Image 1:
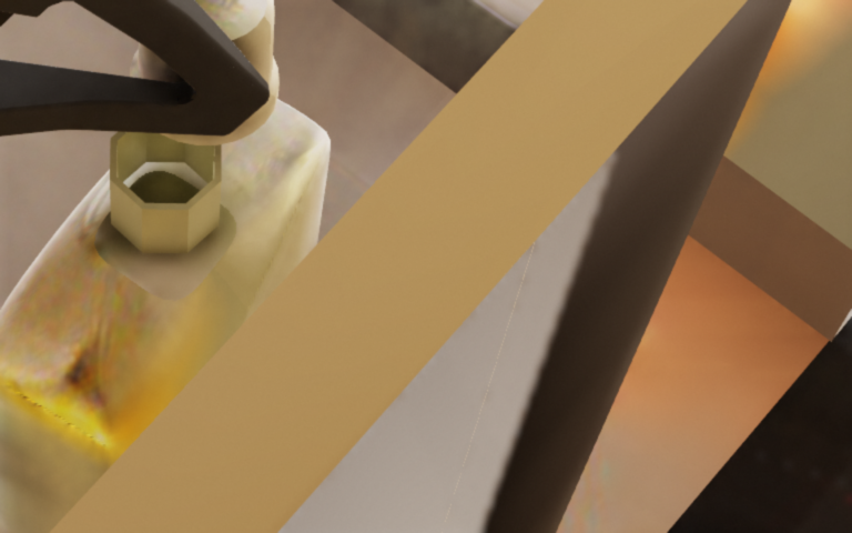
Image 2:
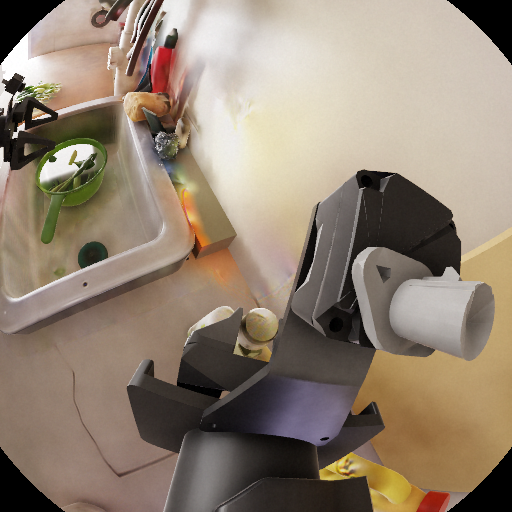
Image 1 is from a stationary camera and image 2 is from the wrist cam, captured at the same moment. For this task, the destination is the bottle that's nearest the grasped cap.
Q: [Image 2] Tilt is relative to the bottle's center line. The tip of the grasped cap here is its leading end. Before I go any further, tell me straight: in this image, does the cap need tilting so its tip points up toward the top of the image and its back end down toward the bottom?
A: Yes

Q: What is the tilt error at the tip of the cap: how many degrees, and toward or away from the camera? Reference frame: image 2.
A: 10.5° away from the camera

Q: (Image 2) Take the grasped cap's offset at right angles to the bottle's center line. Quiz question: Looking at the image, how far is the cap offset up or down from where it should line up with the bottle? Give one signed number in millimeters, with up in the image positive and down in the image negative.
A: +10 mm

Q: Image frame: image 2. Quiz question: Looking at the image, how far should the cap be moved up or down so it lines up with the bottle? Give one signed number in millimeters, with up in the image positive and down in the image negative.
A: -10 mm

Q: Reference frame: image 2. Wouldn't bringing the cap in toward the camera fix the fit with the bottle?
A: No

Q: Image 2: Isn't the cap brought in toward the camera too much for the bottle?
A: Yes
